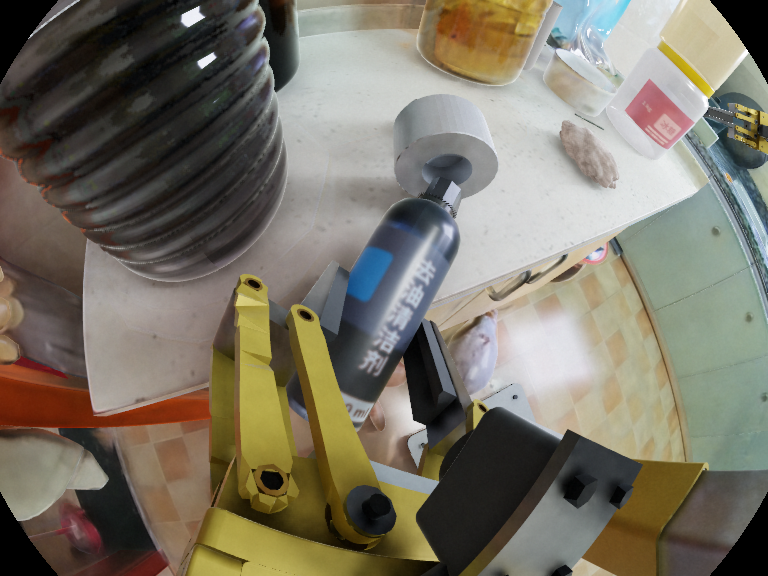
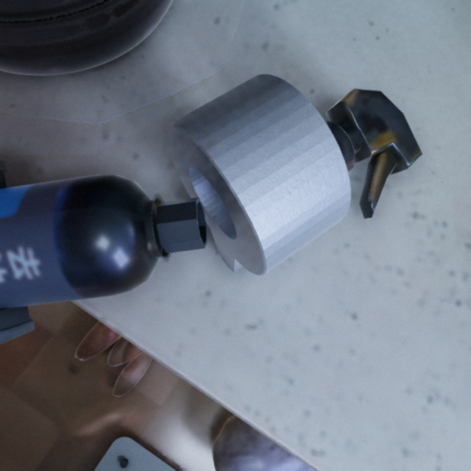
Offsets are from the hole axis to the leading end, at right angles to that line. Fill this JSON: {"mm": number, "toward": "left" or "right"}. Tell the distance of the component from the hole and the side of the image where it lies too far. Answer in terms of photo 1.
{"mm": 2, "toward": "left"}
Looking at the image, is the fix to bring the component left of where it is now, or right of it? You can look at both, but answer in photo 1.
The fix is to bring it right.
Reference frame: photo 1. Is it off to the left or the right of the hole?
left
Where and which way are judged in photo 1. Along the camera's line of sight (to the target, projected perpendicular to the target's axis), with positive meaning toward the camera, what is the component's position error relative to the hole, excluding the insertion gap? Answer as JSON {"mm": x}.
{"mm": -9}
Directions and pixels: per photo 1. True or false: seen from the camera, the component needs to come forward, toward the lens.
True
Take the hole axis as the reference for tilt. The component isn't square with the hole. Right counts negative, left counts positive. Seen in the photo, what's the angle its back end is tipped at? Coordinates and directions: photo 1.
32°
